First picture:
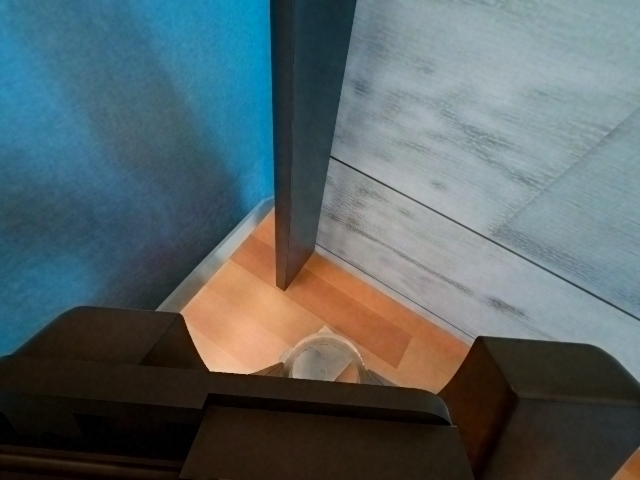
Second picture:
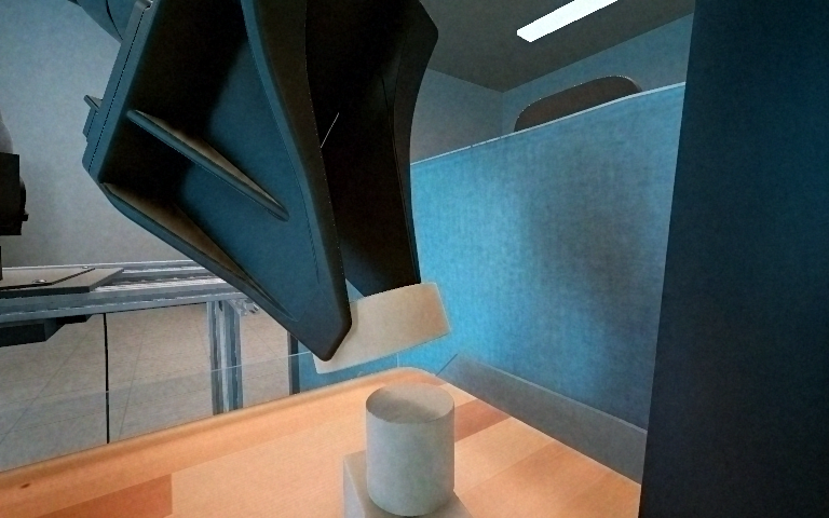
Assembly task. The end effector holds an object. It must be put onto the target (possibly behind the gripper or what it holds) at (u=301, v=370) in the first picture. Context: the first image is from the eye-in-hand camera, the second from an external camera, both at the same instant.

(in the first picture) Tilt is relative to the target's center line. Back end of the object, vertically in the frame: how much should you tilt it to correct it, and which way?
20°, up
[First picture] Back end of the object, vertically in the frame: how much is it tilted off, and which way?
20°, down
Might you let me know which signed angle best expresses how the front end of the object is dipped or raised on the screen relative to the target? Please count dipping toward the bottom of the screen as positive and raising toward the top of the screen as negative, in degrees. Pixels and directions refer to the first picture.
-20°
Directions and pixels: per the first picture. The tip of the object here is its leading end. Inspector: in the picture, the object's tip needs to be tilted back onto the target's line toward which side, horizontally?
Left
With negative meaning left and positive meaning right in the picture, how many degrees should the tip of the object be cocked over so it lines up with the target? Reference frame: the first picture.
-6°
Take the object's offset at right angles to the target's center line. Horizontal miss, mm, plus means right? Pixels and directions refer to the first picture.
11 mm
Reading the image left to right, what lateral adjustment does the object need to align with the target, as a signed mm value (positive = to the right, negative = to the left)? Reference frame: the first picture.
-11 mm
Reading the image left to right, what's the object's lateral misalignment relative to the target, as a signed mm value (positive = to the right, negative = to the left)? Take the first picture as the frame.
+11 mm
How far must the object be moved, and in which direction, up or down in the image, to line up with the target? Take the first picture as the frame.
3 mm up
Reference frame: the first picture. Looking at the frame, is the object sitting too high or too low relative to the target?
Too low
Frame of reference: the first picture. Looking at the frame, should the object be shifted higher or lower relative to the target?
Higher
